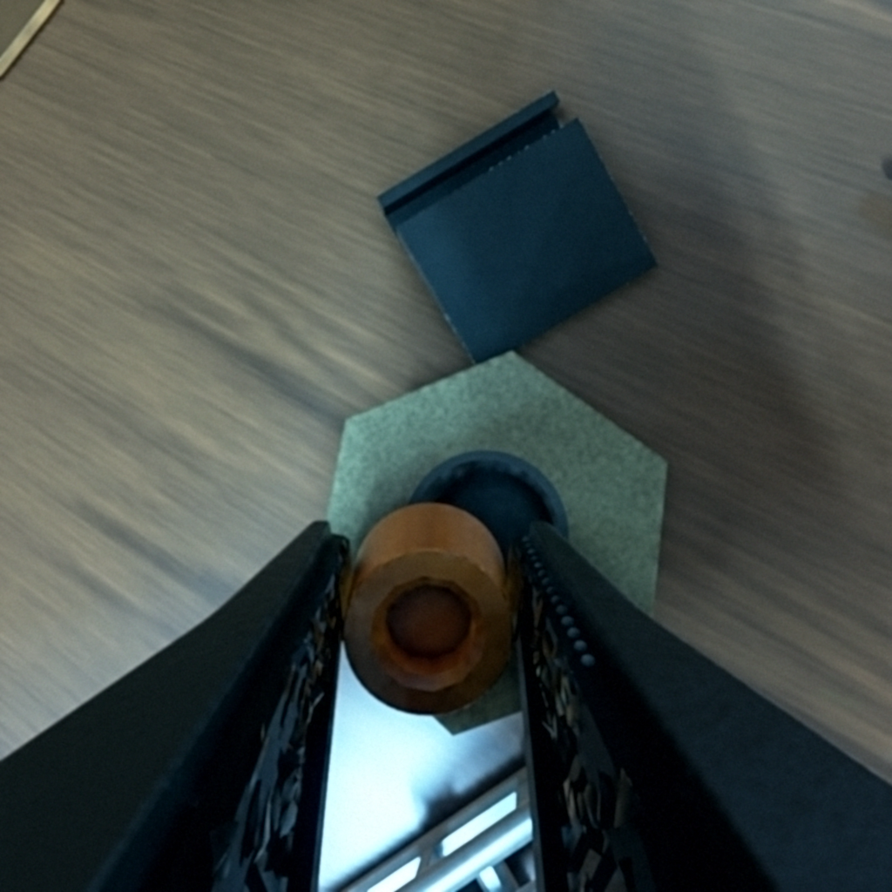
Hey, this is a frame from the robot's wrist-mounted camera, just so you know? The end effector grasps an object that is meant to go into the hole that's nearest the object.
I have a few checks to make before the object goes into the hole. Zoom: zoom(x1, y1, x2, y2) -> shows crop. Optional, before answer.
zoom(250, 360, 700, 810)
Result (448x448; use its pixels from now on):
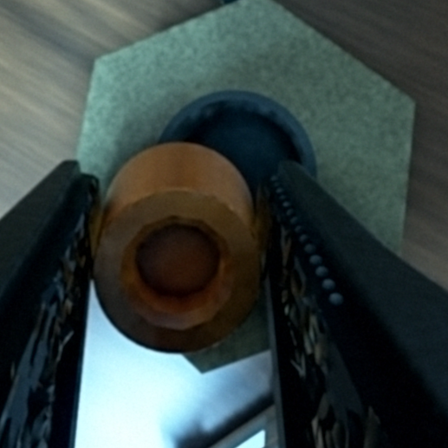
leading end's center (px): x=178, y=216
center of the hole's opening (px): x=232, y=170
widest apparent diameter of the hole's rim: 148 px
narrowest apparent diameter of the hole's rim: 145 px
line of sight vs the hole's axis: 5 degrees
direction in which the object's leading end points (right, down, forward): [-0.03, -0.04, 1.00]
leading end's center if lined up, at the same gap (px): x=230, y=169
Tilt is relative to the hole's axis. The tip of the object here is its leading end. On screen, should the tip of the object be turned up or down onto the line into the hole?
down
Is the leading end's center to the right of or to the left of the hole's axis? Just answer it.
left
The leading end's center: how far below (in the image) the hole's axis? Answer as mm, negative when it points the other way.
9.3
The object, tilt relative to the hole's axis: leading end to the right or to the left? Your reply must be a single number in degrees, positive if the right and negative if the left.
-9
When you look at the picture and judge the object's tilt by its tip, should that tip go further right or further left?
The tip should go further right.
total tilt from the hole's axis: 17 degrees
